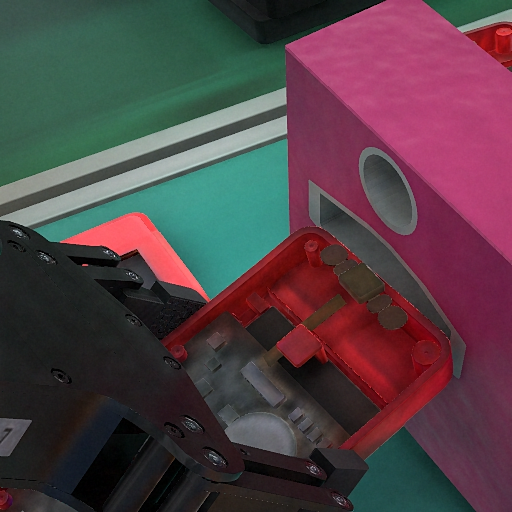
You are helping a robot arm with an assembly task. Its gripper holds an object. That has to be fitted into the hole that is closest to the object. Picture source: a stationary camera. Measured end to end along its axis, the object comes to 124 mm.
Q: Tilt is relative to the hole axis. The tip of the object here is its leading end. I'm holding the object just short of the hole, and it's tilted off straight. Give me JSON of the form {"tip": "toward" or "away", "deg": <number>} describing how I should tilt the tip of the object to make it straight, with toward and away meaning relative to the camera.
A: {"tip": "away", "deg": 7}

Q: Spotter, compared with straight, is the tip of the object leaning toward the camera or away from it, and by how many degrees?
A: Toward the camera, 7°

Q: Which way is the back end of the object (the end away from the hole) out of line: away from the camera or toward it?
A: Away from the camera

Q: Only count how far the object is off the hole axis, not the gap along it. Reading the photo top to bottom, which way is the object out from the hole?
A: Toward the bottom

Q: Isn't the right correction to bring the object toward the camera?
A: No

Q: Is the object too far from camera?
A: No

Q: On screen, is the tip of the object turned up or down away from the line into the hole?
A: up

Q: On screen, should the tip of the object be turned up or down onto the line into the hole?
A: down
